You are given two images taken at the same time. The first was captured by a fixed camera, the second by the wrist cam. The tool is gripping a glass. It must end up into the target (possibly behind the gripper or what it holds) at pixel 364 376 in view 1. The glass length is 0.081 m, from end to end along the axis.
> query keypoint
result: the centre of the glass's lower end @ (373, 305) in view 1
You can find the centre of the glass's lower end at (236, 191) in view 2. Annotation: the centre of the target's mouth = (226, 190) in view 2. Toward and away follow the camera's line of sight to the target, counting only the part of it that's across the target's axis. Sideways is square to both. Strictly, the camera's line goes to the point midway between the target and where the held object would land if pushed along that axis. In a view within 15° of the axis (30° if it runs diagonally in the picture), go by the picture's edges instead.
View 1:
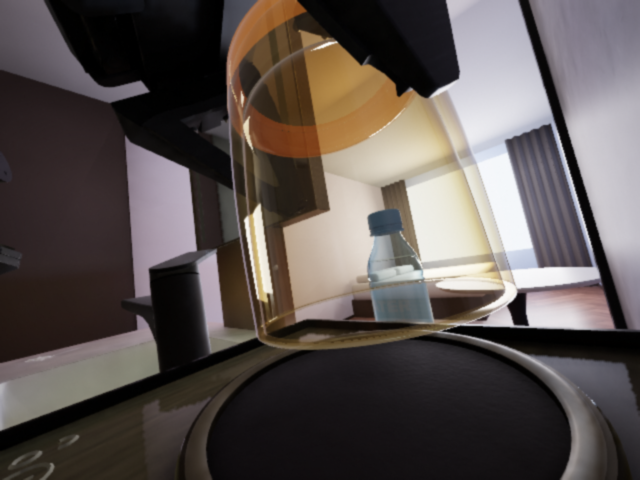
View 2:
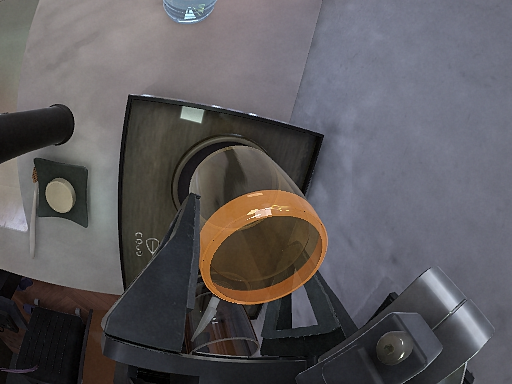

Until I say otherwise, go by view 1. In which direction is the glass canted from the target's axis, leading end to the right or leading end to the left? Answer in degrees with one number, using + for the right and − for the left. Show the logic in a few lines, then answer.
Leading end at (373, 305)
50 mm back along its center line: (338, 156)
If it were straight, that would be at (346, 155)
The difference has a component of 8.0 px to the left
At about 3.0 px/mm, that's 8.0 / 3.0 = 2.7 mm
Its rear end leans asin(2.7 / 50) = 3° that way, so its leading end points to the right
Answer: +3
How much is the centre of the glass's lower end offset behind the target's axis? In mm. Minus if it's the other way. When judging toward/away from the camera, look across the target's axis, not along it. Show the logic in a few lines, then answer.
View 1: leading end at (373, 305), target at (364, 376)
View 2: leading end at (236, 191), target at (226, 190)
Let g be the gap along the axis, d the offset away from view 1's camera, and s the offset to the right in view 1
s ≈ 6.3 mm
In view 1 it looks 18.9 mm out along the axis: 0.91 g + 0.41 d - 0.02 s = 18.9
In view 2 it looks 4.1 mm out along the axis: 0.45 g - 0.9 d + 0.02 s = 4.1
Solving: g = 18.7 mm, d = 4.9 mm
Answer: +4.9
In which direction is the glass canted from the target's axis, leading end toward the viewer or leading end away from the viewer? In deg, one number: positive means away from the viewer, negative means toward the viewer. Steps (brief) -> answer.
If it were straight, the glass would be seen about 80° from end-on
It's seen about 80° from end-on
Its rear end leans 80 - 80 = 0°
Answer: 0
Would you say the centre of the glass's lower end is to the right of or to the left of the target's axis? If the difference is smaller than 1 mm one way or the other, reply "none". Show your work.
Leading end at (373, 305), target at (364, 376)
Gap along the axis ≈ 18.6 mm
Pushed straight in, it lands at (384, 367)
Its miss has a component of 21.6 px to the right
Scale that way ≈ 3.43 px/mm
Offset = 21.6 / 3.43 = 6.3 mm
Answer: Right
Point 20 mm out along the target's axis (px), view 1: (352, 306)
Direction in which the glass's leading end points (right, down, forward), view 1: [0.21, 0.97, -0.12]
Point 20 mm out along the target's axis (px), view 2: (231, 200)
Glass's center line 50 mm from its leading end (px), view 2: (253, 229)
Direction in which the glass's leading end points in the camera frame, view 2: [-0.26, -0.43, 0.86]
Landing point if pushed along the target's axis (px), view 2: (231, 182)
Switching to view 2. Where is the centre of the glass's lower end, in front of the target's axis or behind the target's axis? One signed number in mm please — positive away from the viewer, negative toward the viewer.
-4.4
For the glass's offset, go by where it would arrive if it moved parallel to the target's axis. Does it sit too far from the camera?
No.
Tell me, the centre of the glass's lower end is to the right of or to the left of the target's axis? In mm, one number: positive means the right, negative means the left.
+6.6
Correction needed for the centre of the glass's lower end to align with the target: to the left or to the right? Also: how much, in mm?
Left, 6.6 mm
